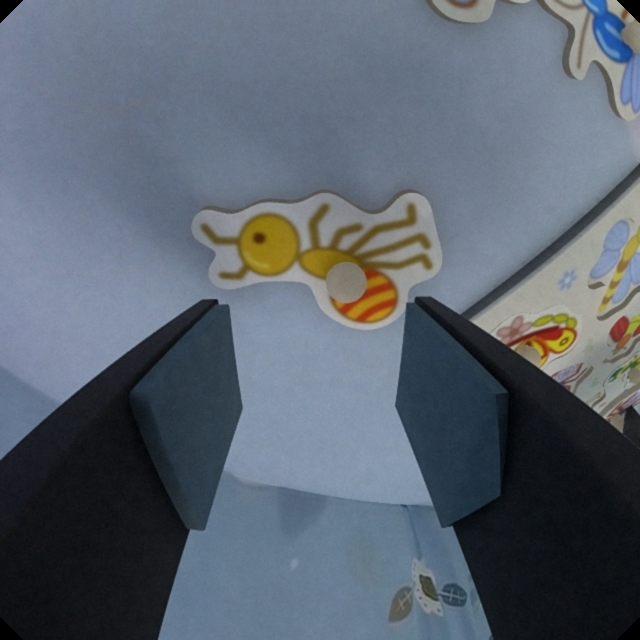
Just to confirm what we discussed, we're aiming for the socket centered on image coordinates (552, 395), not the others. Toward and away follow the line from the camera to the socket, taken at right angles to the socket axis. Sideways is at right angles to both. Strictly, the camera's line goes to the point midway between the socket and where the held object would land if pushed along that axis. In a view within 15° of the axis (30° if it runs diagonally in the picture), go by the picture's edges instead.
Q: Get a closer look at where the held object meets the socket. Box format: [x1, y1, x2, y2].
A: [370, 280, 640, 550]
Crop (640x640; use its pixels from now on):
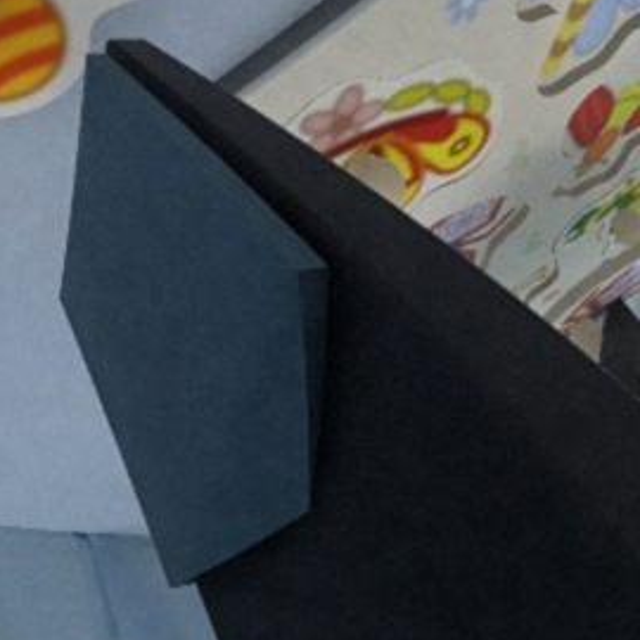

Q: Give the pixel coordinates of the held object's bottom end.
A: [572, 317]

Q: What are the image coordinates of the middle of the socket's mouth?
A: [431, 273]

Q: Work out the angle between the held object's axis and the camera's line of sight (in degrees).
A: 79 deg

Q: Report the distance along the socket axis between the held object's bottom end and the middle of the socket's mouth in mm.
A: 35.3 mm

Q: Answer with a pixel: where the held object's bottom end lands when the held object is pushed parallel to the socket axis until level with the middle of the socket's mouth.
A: [513, 210]

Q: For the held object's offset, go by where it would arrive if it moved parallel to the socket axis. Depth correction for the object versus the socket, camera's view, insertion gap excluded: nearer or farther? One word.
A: farther

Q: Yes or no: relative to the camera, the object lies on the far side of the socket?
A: No
